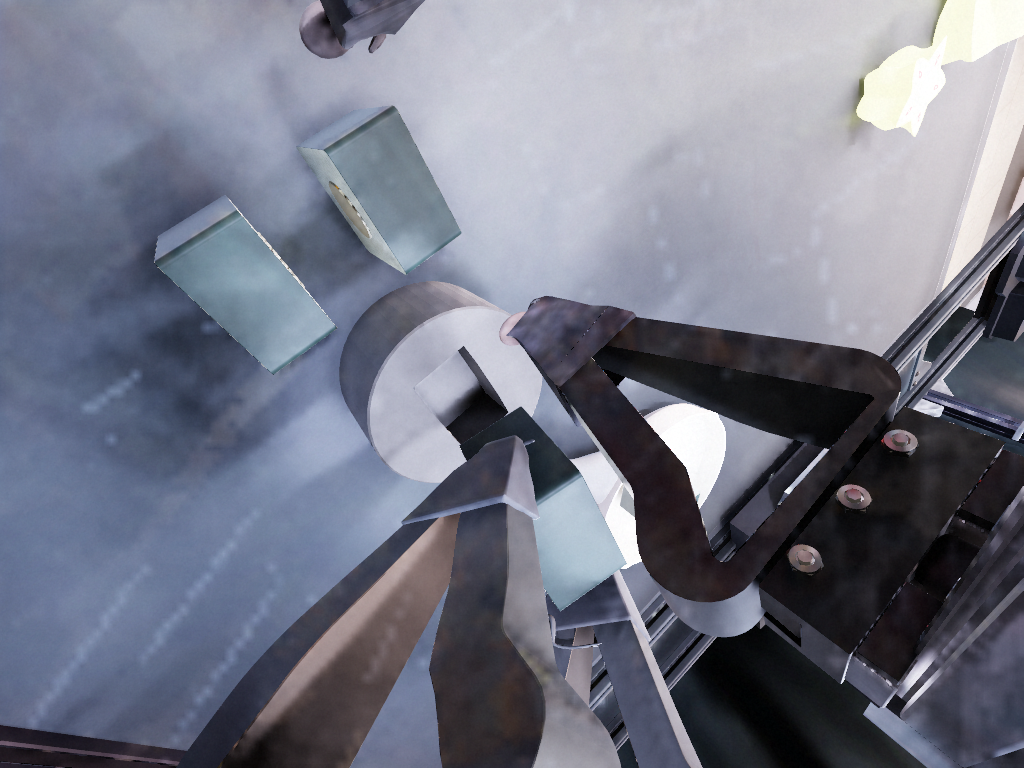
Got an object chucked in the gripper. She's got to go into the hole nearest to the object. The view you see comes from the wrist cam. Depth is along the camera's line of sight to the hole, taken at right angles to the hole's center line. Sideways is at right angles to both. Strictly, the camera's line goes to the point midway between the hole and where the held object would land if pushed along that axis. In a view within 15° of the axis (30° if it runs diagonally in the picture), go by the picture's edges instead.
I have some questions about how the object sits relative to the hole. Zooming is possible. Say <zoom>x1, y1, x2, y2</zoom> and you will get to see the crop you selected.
<zoom>320, 210, 680, 570</zoom>
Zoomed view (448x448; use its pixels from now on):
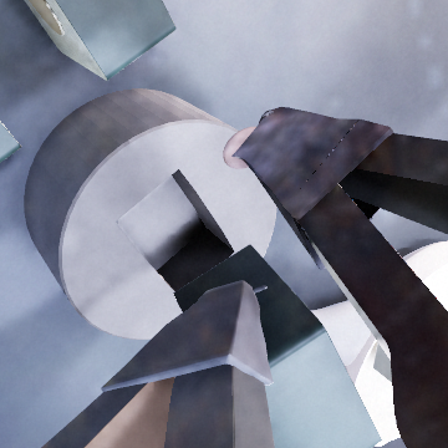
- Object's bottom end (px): (242, 319)
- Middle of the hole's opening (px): (180, 238)
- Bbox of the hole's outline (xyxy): [114, 167, 235, 300]
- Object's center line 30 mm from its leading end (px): (296, 397)
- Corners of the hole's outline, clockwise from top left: (114, 222), (180, 167), (235, 250), (180, 300)
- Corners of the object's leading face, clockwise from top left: (171, 290), (248, 241), (304, 344), (238, 389)
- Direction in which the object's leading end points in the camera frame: [-0.35, -0.36, 0.86]
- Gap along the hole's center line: 37.2 mm
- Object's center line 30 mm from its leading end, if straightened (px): (322, 398)
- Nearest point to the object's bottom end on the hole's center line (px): (251, 304)
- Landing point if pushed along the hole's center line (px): (173, 250)
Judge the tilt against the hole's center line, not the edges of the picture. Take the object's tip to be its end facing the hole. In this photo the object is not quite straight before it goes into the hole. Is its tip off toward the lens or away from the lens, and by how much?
Away from the lens, 12.3°
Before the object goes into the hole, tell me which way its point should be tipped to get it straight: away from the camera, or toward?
Toward
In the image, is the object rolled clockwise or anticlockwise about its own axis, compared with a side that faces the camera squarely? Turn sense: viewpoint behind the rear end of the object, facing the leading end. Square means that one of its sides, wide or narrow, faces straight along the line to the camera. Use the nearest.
Clockwise
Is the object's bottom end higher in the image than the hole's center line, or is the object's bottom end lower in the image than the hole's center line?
Lower
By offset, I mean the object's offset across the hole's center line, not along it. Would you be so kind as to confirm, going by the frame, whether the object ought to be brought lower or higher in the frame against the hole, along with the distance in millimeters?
Higher, 4.2 mm
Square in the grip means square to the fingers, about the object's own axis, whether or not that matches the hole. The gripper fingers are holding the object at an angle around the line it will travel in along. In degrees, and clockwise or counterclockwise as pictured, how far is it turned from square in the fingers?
7.4 degrees, clockwise
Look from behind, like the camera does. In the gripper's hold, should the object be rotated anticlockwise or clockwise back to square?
It should be rotated anticlockwise by 7.4 degrees.
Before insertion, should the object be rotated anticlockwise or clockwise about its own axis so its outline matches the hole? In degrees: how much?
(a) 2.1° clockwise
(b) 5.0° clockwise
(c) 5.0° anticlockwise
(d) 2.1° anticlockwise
c
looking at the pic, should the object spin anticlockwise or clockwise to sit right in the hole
anticlockwise
